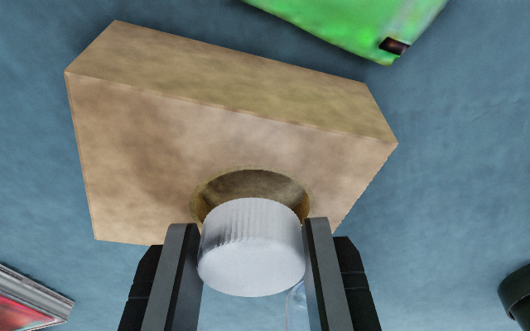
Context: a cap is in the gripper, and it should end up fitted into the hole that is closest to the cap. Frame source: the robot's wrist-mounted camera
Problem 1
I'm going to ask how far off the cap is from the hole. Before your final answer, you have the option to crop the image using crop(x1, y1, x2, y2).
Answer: crop(160, 130, 350, 320)
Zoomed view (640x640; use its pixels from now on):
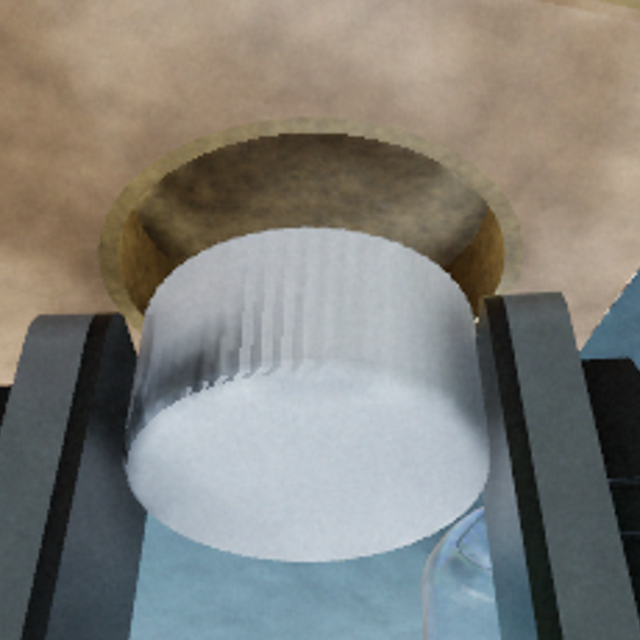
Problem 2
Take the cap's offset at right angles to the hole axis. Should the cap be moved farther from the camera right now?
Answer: No
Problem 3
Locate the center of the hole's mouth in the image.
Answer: [312, 271]
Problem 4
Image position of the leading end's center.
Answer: [310, 329]
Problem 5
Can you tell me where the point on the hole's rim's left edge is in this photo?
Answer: [119, 271]
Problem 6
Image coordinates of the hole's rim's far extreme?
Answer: [312, 378]
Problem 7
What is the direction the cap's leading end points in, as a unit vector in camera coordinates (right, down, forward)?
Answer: [-0.02, -0.66, 0.75]
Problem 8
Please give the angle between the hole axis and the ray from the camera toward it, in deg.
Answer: 52
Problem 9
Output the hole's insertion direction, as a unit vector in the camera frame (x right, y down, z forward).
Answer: [-0.03, -0.68, 0.73]
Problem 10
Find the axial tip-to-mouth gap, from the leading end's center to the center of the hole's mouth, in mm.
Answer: 4
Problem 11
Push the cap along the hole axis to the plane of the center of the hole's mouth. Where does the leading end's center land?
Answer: [310, 294]
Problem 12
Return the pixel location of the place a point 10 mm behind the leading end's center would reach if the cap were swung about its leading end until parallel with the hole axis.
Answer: [309, 421]
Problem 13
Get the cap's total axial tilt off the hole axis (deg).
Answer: 2
